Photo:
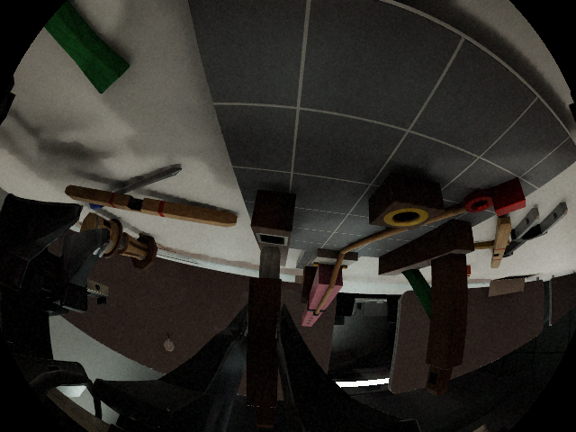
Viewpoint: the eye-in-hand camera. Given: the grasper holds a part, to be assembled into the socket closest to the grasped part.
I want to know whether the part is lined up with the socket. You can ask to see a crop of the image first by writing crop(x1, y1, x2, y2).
crop(220, 210, 340, 330)
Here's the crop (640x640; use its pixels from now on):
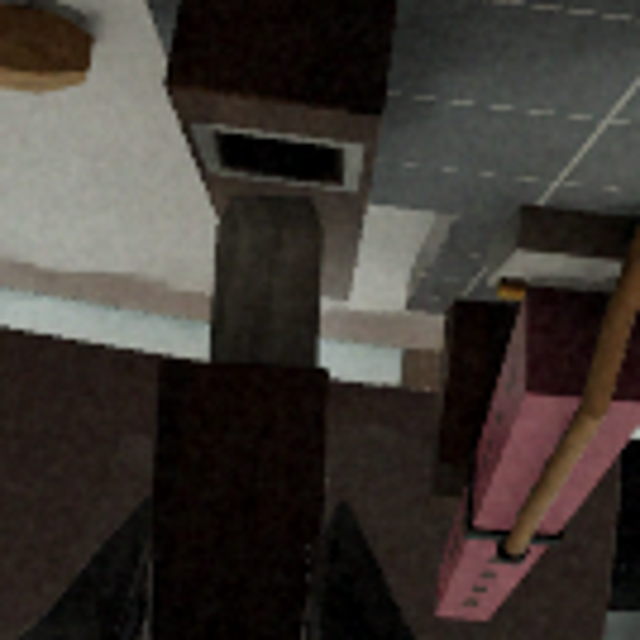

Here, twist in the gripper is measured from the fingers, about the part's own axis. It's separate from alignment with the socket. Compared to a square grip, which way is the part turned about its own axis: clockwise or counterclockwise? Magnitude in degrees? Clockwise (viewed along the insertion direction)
2 degrees clockwise
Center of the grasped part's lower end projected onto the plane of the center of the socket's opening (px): (278, 171)
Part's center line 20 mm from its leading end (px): (264, 407)
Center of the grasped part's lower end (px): (274, 204)
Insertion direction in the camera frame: [0.12, -0.92, 0.37]

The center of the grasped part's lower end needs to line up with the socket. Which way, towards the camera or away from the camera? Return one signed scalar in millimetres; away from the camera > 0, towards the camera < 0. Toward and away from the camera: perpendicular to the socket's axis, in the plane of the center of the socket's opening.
-4.7

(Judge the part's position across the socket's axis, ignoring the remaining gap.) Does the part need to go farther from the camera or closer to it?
Closer to the camera, by 4.7 mm.
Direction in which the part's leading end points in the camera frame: [0.04, -0.95, 0.32]
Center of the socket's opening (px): (279, 160)

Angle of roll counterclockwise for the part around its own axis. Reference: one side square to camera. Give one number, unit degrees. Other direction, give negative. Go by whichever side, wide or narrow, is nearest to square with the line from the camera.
+3
